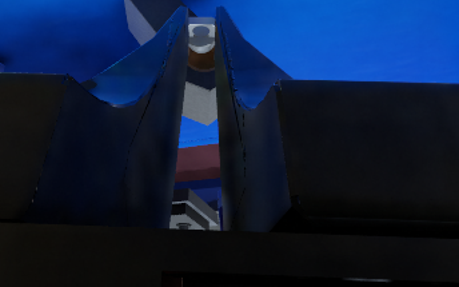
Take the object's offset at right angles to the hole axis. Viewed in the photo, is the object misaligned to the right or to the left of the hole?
Left

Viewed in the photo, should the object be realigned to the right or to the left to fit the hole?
Right

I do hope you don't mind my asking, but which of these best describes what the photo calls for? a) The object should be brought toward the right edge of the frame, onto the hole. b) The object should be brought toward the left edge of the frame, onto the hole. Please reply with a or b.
a

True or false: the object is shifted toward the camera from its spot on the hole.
True

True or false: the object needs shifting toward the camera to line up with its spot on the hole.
False
